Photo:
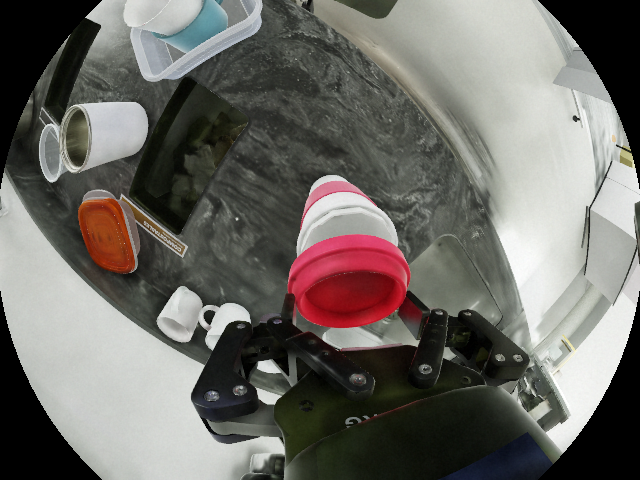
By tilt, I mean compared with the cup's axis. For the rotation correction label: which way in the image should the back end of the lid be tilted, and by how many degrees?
Right, 5°
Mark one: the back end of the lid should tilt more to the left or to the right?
right
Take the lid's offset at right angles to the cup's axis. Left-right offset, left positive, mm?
6.0 mm
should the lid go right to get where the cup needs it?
yes
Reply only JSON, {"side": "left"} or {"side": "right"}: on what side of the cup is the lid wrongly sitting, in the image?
{"side": "left"}
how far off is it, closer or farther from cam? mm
farther, 4.4 mm
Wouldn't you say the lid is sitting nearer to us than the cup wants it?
No
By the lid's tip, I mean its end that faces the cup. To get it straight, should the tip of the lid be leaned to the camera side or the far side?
Lean it 13° to the far side.
